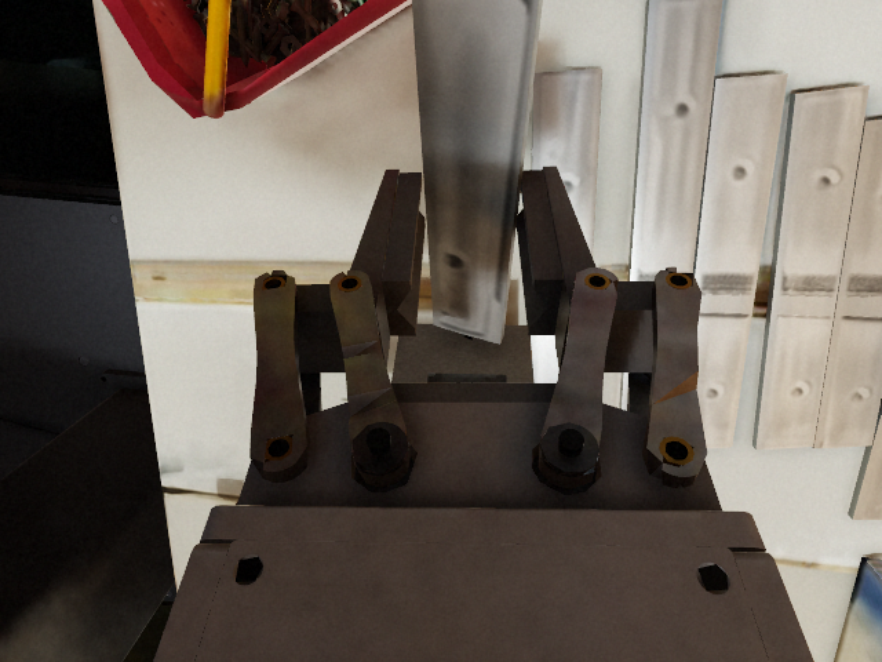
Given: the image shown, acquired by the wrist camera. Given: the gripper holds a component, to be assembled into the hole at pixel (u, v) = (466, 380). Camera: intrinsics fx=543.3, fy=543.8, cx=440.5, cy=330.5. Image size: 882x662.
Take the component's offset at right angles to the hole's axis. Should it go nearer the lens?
Yes
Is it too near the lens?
No
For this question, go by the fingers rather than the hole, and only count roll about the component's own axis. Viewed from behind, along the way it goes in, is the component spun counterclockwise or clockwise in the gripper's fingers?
clockwise
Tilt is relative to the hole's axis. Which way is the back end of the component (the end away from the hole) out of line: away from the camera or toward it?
Toward it
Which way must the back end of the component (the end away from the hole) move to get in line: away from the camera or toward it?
Away from the camera
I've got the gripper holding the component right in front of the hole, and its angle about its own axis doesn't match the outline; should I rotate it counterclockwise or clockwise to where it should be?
Rotate it 17° counterclockwise.
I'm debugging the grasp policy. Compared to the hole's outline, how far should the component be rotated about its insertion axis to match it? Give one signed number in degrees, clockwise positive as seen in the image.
-17°
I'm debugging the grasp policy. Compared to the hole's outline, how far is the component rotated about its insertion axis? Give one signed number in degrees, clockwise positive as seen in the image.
17°
